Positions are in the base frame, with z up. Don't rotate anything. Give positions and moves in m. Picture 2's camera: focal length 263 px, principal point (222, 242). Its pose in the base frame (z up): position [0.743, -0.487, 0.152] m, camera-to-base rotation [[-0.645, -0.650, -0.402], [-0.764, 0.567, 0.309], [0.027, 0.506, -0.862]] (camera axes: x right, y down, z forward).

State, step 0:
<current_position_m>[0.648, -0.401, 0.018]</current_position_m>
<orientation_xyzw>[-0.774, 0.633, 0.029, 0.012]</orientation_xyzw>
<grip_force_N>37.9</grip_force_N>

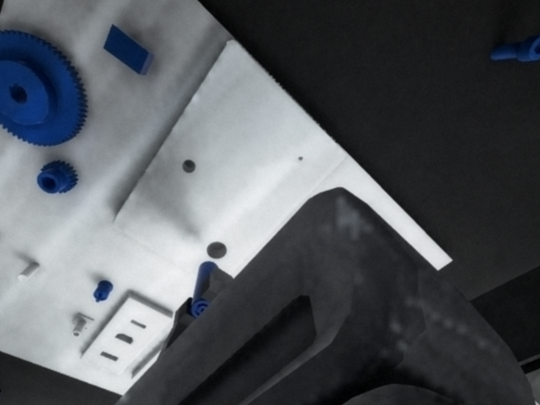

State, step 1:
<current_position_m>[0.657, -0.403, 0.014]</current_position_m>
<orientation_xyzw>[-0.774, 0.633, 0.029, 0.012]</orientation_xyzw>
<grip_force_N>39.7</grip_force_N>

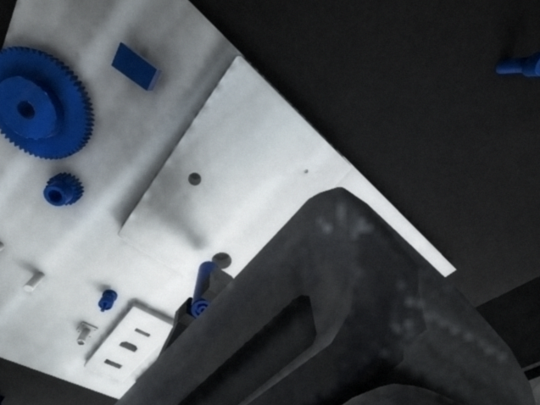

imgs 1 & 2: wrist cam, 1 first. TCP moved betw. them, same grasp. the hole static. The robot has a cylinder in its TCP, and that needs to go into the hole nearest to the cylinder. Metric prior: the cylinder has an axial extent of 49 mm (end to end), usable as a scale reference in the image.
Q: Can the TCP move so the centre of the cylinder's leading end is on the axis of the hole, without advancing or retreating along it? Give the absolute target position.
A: [0.649, -0.410, 0.014]
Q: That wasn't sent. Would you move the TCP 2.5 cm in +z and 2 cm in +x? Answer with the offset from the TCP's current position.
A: [0.020, 0.000, 0.025]
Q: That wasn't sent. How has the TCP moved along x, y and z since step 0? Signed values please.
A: [0.009, -0.002, -0.004]
